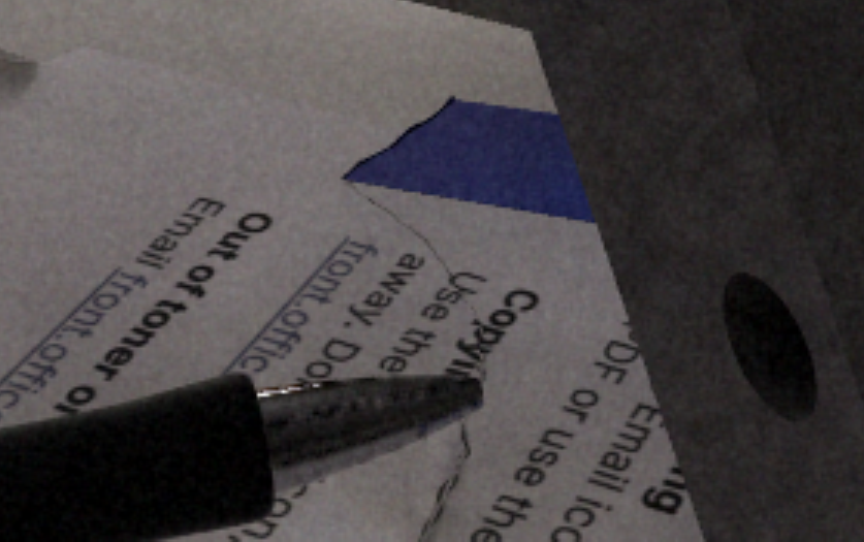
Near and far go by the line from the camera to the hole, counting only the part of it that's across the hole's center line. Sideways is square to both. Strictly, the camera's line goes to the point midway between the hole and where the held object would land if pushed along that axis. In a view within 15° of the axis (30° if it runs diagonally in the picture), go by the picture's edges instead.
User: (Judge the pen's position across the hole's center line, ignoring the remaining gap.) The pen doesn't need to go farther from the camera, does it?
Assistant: Yes, it does.
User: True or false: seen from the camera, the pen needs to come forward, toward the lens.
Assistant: False
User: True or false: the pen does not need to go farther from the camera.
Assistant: False
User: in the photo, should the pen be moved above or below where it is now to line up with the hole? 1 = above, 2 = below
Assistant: 2
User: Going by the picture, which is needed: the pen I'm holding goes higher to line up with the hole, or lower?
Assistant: lower
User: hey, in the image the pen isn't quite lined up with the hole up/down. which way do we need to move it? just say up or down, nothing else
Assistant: down
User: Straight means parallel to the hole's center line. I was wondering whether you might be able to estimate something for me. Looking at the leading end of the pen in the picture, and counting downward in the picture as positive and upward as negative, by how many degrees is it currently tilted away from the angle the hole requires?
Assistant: +12°
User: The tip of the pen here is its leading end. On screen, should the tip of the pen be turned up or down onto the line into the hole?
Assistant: up
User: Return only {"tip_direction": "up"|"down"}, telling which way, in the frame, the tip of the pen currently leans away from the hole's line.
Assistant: {"tip_direction": "down"}
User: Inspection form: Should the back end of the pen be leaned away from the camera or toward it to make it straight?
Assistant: The back end should be leaned 8° toward the camera.
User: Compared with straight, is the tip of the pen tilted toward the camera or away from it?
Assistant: The tip is tilted 8° toward the camera.
